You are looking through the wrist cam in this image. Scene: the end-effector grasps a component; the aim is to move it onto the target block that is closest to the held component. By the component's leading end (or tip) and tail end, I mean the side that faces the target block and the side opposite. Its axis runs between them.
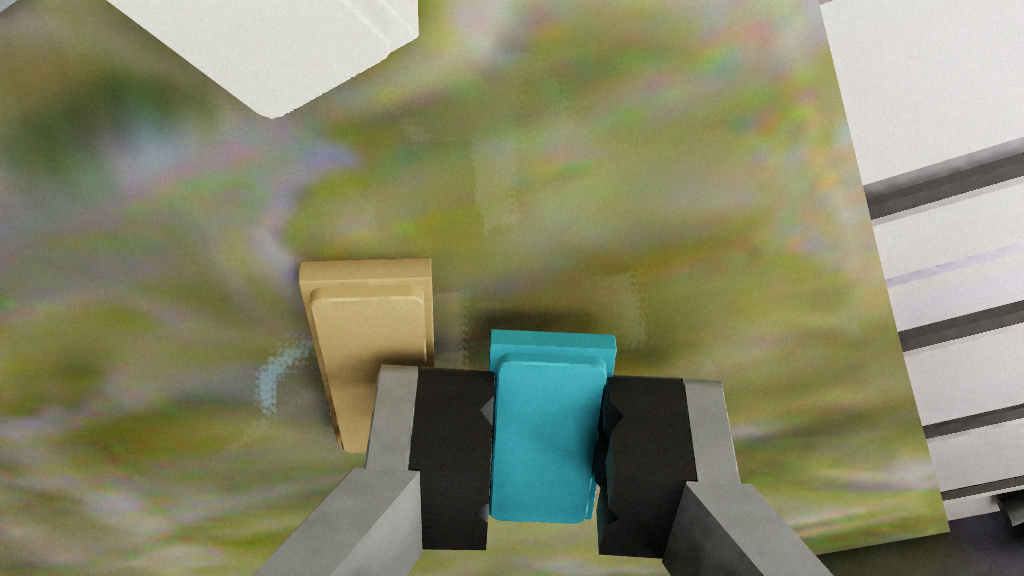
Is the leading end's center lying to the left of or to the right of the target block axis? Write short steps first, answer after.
Leading end at (544, 422), target block at (378, 386)
Gap along the axis ≈ 6.6 mm
Pushed straight on, it lands at (540, 378)
Its miss has a component of 162.1 px to the right
Scale that way ≈ 7.21 px/mm
Offset = 162.1 / 7.21 = 22.5 mm
So: Right
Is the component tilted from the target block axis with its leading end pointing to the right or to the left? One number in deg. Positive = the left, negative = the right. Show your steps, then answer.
Leading end at (544, 422)
10 mm back along its center line: (545, 476)
If it were straight, that would be at (550, 492)
The difference has a component of 6.3 px to the left
At about 7.71 px/mm, that's 6.3 / 7.71 = 0.8 mm
Its tail end leans asin(0.8 / 10) = 5° that way, so its leading end points to the right
So: -5
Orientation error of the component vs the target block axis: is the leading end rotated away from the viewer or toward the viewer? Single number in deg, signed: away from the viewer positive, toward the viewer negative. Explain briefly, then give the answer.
If it were straight, the component would be seen about 66° from end-on
It's seen about 44° from end-on
Its tail end leans 66 - 44 = 22° toward the viewer, so its leading end points away from the viewer
So: 22
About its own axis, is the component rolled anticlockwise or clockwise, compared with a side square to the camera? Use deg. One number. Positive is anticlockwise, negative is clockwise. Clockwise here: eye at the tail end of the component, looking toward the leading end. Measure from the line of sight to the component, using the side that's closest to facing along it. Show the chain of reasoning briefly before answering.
Across its leading end, its midline runs from (486, 419) to (601, 424)
Square to the camera, that would run from (486, 423) to (602, 420)
So it's rolled about 5° clockwise
So: -5
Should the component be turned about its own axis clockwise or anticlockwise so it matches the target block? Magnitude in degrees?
1° anticlockwise
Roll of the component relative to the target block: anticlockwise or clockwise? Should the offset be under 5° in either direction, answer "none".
none
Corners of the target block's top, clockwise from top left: (305, 300), (424, 296), (431, 450), (343, 454)
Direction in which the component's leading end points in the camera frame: [0.01, -0.59, 0.81]
